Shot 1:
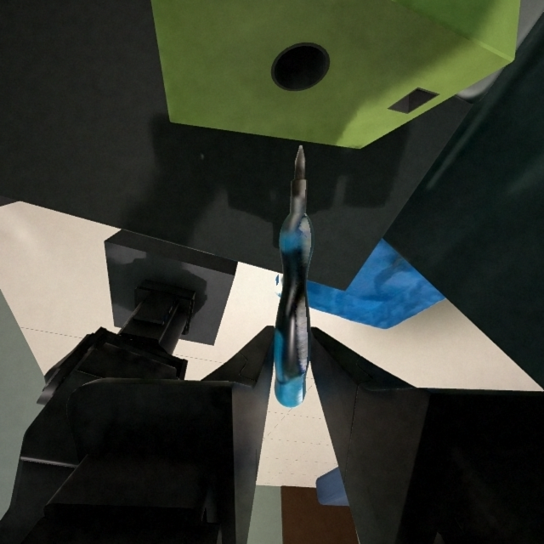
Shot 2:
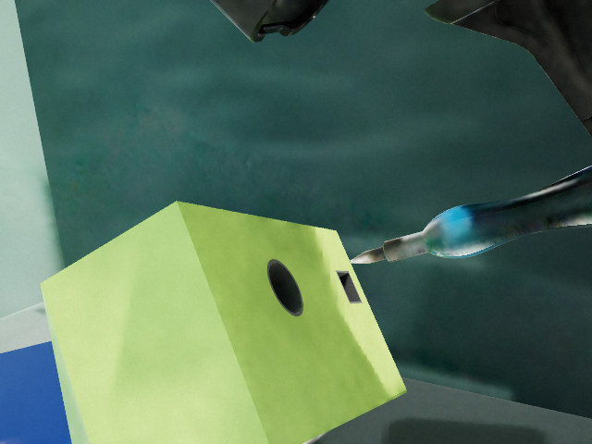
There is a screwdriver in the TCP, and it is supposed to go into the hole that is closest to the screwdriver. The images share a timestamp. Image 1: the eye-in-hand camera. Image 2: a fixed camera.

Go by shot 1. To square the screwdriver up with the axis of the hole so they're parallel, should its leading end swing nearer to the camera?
No

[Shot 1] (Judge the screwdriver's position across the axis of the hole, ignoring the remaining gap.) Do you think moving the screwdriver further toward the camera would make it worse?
No
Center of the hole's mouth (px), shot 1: x=299, y=70
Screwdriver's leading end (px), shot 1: x=301, y=145
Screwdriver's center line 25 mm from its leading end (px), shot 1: x=297, y=218
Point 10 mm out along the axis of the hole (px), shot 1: x=300, y=103
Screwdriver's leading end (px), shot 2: x=350, y=261
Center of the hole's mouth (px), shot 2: x=285, y=287
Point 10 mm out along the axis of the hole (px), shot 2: x=312, y=273
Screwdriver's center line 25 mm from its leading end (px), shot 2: x=432, y=240
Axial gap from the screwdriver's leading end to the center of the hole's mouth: 22.3 mm
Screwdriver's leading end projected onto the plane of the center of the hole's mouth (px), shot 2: x=288, y=293
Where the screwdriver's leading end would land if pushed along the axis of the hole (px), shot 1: x=298, y=75

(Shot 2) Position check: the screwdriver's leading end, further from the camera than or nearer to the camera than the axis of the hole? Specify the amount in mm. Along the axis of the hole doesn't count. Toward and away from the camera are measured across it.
0.3 mm further
